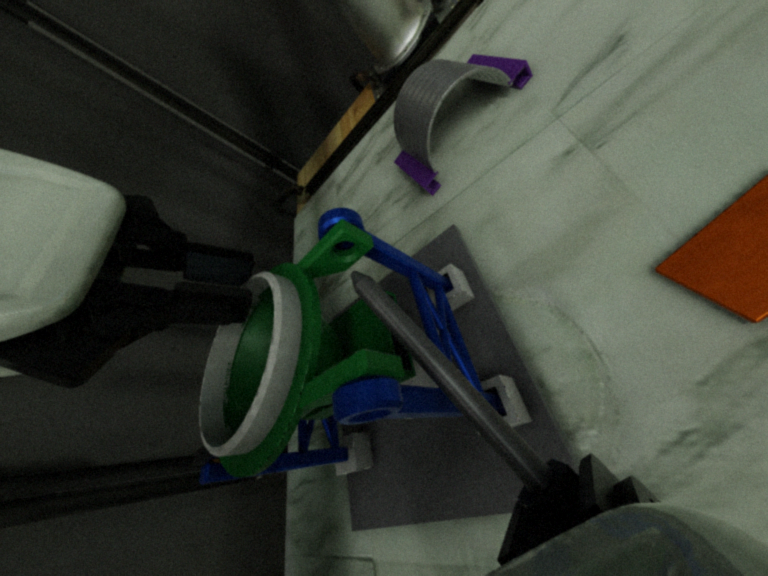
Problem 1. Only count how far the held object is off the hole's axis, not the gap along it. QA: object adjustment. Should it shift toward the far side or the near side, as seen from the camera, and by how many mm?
Near side, 5.1 mm
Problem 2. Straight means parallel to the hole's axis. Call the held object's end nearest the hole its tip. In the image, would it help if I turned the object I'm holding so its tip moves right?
Yes
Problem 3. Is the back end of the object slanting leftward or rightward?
It slants rightward.
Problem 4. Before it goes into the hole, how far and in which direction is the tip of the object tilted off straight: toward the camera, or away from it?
5° toward the camera
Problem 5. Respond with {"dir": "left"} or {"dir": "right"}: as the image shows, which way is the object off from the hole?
{"dir": "right"}
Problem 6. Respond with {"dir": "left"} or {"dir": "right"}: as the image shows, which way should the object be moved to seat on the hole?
{"dir": "left"}
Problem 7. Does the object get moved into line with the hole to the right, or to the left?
left
